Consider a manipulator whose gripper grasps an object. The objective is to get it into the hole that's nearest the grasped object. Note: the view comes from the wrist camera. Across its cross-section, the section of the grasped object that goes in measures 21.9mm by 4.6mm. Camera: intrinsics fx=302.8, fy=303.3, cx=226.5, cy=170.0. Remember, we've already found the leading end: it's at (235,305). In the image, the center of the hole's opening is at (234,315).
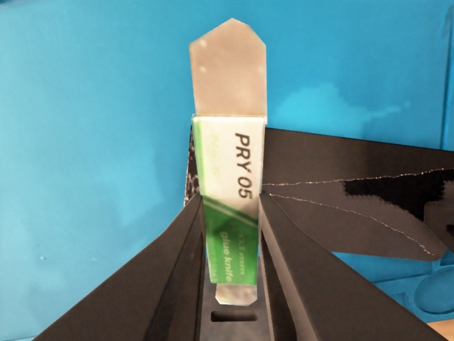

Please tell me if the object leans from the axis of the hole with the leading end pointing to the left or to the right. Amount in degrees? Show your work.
Leading end at (235,305)
50 mm back along its center line: (234,231)
If it were straight, that would be at (234,219)
The difference has a component of 0.4 px to the left
At about 2.41 px/mm, that's 0.4 / 2.41 = 0.2 mm
Its tail end leans asin(0.2 / 50) = 0° that way
Answer: 0°
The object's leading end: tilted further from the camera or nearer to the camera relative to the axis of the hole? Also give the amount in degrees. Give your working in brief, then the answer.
If it were straight, the object would be seen about 42° from end-on
It's seen about 33° from end-on
Its tail end leans 42 - 33 = 9° nearer to the camera, so its leading end points further from the camera
Answer: 9° further
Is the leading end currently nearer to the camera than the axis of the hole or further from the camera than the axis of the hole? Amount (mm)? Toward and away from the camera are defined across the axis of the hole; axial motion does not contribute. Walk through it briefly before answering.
Leading end at (235,305), hole at (234,315)
Gap along the axis ≈ 4.2 mm
Pushed straight in, it lands at (235,311)
Its miss has a component of 4.3 px further from the camera
Scale that way ≈ 1.69 px/mm
Offset = 4.3 / 1.69 = 2.5 mm
Answer: 2.5 mm further
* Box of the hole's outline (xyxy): [210, 310, 258, 322]
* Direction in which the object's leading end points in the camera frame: [0.02, 0.84, 0.55]
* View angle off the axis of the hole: 41°
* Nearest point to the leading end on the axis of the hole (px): (234,309)
